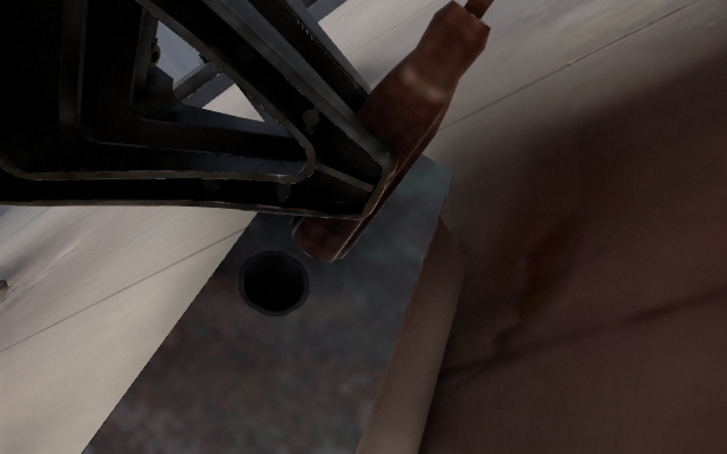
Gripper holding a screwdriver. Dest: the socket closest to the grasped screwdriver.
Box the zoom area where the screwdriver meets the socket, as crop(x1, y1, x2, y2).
crop(190, 100, 540, 450)
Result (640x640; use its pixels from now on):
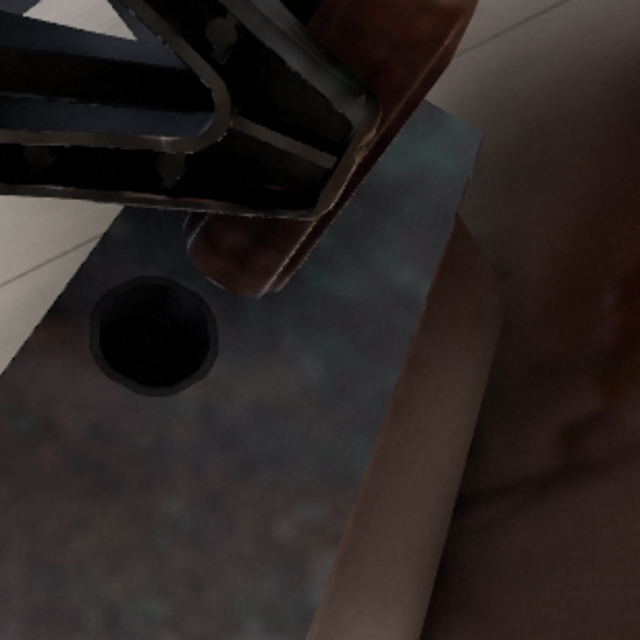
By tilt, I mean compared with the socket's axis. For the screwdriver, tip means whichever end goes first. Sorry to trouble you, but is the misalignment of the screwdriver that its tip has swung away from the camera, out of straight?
No
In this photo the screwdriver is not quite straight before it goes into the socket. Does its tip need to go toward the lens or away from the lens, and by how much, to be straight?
Away from the lens, 20°
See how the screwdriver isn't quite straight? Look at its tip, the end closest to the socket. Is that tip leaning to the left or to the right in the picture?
Left
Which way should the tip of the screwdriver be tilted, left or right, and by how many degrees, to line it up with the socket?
Right, 6 degrees
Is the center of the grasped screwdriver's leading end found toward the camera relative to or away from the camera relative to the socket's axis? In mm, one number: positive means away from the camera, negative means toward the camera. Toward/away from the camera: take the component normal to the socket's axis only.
4.5
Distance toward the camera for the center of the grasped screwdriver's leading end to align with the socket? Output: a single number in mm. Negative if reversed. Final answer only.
4.5
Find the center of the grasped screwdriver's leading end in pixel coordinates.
(227, 264)
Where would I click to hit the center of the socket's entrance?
(155, 333)
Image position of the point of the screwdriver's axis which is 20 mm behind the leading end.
(311, 142)
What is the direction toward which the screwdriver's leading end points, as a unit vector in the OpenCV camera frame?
[-0.52, 0.69, 0.51]
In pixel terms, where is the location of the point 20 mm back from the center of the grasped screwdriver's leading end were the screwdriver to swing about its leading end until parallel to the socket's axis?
(278, 169)
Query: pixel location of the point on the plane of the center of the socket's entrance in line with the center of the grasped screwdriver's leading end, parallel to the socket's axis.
(197, 320)
